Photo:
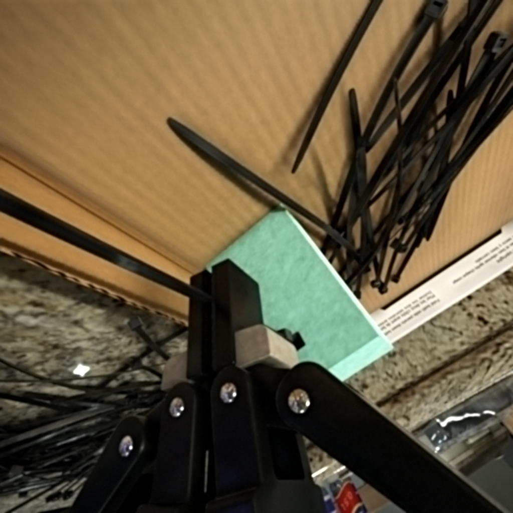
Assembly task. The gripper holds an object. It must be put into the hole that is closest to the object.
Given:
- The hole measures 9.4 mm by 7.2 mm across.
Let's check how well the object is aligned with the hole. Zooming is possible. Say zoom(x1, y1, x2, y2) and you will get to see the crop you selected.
zoom(240, 290, 340, 390)
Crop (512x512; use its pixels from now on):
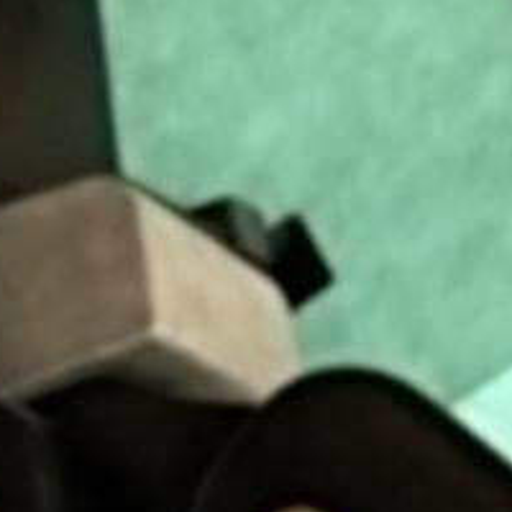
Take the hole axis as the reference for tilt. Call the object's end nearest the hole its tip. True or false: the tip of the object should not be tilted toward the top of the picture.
False
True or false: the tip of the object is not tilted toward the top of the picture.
True
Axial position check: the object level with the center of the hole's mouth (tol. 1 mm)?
Yes
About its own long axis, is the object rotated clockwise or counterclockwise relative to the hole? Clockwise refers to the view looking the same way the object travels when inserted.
Clockwise
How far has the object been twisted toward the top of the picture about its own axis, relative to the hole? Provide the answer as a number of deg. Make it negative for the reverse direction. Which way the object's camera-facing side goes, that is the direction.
-16
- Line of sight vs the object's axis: 31°
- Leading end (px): (239, 254)
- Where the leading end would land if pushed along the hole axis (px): (243, 255)
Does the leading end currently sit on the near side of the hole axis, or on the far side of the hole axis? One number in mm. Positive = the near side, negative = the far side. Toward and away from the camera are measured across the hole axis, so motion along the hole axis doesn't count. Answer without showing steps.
-3.5
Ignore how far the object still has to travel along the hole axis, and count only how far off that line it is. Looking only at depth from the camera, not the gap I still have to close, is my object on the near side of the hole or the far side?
It's on the far side.
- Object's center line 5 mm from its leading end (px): (213, 240)
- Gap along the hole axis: 0.8 mm
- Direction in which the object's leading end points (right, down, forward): [0.53, 0.44, 0.72]
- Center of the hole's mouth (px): (273, 276)
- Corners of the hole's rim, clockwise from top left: (214, 270), (295, 212), (334, 281), (250, 340)
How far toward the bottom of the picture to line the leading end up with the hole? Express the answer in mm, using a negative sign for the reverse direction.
0.6
